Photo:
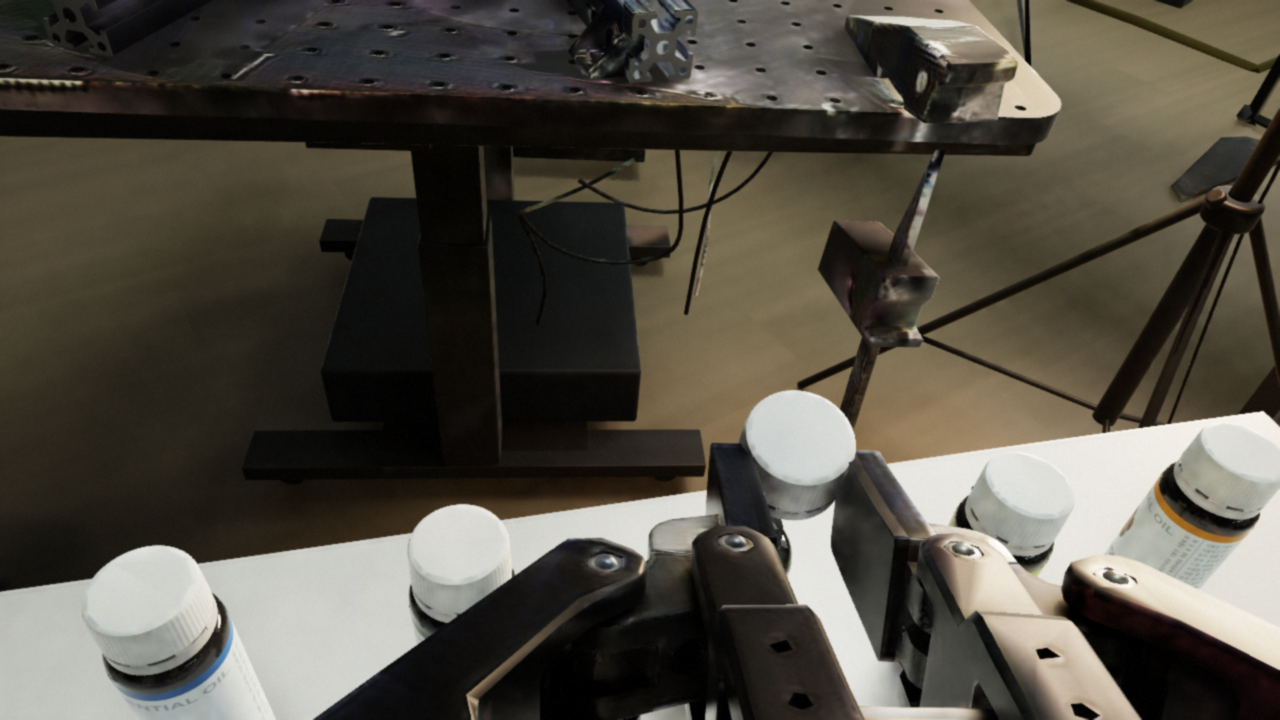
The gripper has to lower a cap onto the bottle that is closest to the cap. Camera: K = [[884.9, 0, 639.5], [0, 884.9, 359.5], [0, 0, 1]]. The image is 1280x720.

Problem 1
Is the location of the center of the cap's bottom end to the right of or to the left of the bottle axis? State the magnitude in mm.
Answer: Right, 5.0 mm
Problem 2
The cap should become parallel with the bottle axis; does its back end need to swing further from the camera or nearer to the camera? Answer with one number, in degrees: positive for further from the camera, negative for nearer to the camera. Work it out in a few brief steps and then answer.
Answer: Lower end at (787,471)
10 mm back along its center line: (796,445)
If it were straight, that would be at (797,436)
The difference has a component of 8.2 px nearer to the camera
At about 3.8 px/mm, that's 8.2 / 3.8 = 2.2 mm
Its back end leans asin(2.2 / 10) = 13° that way, so its lower end points further from the camera
Final answer: 13
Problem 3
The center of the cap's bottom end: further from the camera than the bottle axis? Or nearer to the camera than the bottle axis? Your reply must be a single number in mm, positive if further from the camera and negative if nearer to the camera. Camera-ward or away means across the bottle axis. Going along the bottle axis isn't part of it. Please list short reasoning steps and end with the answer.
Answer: Lower end at (787,471), bottle at (748,524)
Gap along the axis ≈ 30.6 mm
Pushed straight on, it lands at (761,561)
Its miss has a component of 31.8 px nearer to the camera
Scale that way ≈ 3.59 px/mm
Offset = 31.8 / 3.59 = 8.9 mm
Final answer: -8.9
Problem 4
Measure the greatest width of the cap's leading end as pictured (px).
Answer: 110 px
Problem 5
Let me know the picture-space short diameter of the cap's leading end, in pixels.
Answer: 93 px
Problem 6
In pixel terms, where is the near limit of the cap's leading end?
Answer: (774,518)
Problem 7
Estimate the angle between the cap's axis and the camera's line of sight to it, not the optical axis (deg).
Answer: 30°
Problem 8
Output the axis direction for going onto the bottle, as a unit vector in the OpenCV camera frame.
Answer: [-0.07, 0.74, 0.67]
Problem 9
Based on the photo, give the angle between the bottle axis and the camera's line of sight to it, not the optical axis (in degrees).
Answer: 39°
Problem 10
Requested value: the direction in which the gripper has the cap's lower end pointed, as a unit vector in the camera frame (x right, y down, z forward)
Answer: [-0.04, 0.57, 0.82]
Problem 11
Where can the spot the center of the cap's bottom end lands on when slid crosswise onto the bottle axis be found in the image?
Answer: (771,433)
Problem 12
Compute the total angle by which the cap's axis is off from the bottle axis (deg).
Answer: 13°
